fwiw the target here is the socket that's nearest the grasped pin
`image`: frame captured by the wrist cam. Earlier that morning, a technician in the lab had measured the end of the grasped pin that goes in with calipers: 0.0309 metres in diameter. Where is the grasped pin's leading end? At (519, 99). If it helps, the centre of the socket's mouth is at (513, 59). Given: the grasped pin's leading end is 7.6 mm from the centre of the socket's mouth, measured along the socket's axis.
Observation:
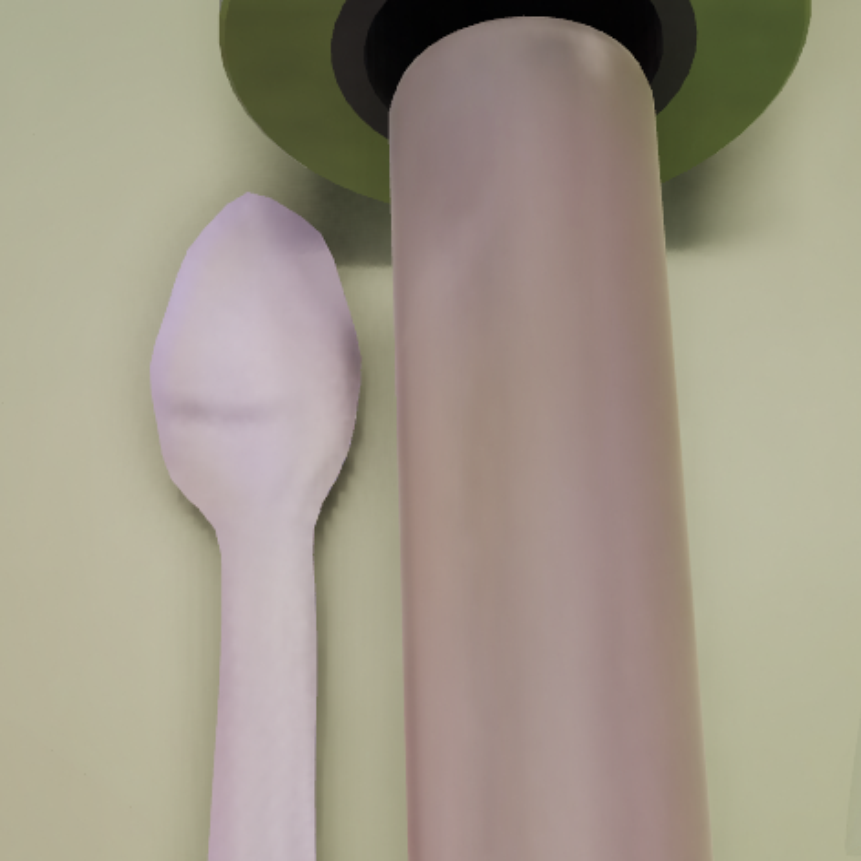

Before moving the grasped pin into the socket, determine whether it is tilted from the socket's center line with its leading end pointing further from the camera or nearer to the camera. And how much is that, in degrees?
further, 1°
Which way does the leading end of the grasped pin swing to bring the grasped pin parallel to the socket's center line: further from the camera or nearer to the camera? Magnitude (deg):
nearer, 1°
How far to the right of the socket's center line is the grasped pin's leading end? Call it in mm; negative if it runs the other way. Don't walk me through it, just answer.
1
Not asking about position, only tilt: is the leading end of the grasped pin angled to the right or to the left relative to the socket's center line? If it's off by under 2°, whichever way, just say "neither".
neither
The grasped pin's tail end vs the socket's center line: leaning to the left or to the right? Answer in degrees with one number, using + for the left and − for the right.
0
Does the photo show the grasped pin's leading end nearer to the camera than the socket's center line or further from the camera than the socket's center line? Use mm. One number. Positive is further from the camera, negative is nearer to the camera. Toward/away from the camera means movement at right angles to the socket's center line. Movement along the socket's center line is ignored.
-3
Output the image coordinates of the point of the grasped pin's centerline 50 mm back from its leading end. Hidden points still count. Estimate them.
(541, 508)
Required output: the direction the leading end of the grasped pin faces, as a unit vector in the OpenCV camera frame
[-0.04, -0.97, 0.25]
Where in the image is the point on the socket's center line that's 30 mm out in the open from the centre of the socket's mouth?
(523, 291)
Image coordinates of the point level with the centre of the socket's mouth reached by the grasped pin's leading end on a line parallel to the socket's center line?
(517, 41)
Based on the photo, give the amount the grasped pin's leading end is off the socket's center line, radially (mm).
3 mm
